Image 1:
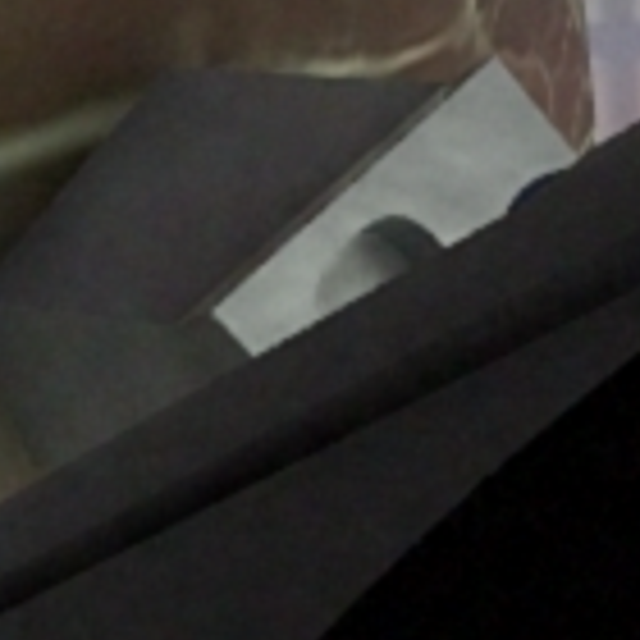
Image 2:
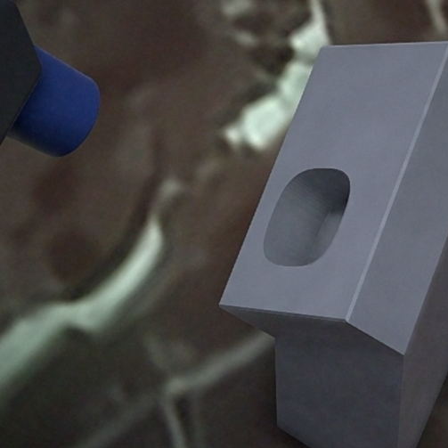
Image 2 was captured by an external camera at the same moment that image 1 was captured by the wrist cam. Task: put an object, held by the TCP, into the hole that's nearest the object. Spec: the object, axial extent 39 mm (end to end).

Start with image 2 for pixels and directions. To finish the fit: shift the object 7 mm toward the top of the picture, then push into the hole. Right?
Not yet. Tilt the object's rear end 3 deg toward the top of the picture and 6 deg away from the viewer, pivoting on its leading end. Then make that move, and slide it straight in.

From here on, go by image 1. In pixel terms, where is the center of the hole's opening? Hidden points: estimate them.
[397, 298]

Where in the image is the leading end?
[566, 250]

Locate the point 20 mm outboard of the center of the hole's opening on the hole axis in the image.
[462, 278]

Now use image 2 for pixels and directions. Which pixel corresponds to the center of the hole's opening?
[306, 216]

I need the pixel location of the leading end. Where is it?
[69, 117]

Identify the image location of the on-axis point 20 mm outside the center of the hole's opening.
[234, 172]

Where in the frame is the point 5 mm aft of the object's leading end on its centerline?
[48, 106]

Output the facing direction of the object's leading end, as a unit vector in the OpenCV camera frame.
[0.60, 0.34, 0.73]

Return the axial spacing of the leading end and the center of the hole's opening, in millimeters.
56

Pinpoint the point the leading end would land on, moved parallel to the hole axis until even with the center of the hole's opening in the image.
[285, 247]

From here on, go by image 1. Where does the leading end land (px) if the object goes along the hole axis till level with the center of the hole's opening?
[352, 316]

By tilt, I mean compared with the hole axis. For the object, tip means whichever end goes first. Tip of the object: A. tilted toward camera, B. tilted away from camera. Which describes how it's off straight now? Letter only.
B

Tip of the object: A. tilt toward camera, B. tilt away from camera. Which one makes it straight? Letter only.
A
